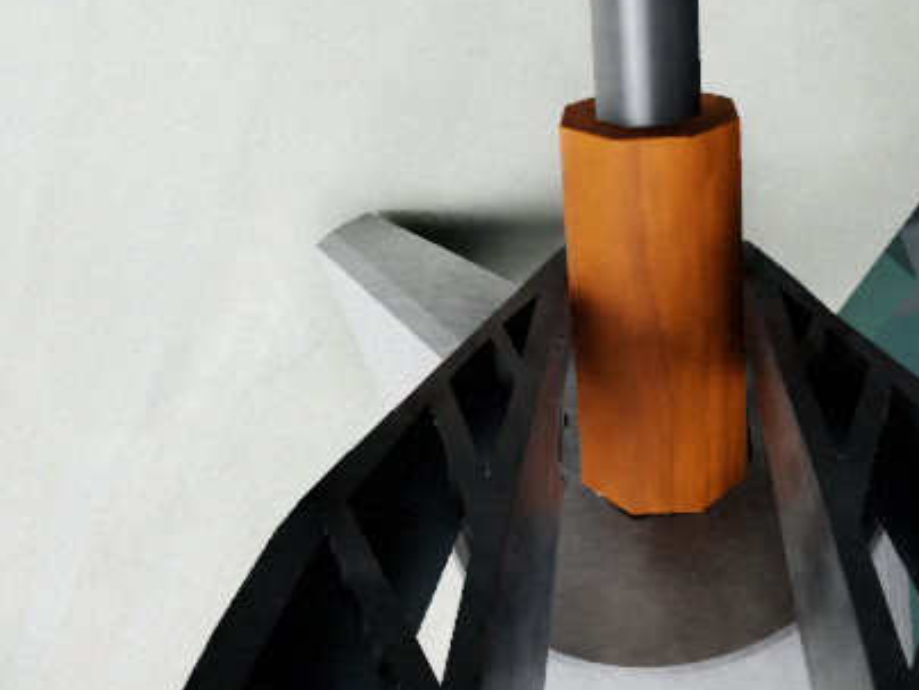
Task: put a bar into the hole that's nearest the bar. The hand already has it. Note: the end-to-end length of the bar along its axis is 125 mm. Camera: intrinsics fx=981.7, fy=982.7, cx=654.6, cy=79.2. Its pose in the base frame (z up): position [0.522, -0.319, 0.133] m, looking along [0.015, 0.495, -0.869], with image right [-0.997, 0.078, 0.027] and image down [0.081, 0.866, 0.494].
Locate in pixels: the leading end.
[664, 460]
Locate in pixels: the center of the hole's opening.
[666, 440]
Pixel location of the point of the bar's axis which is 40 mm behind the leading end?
[648, 98]
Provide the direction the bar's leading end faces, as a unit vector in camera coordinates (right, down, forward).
[0.04, 0.97, 0.25]
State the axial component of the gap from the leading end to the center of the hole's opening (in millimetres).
4.6 mm
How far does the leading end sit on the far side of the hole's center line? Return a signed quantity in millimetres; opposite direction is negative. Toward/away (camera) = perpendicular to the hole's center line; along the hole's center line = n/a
-6.5
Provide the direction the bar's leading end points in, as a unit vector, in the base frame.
[0.04, 0.96, 0.26]
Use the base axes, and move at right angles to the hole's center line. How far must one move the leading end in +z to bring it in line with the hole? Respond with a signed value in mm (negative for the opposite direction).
-6.5
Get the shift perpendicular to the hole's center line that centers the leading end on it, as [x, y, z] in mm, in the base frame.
[0.3, 0.0, -6.5]
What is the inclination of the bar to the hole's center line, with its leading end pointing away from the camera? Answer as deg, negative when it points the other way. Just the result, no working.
-14
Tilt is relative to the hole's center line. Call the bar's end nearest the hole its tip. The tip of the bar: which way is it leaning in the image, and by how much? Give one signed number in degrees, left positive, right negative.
10°
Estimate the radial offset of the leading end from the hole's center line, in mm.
6.5 mm
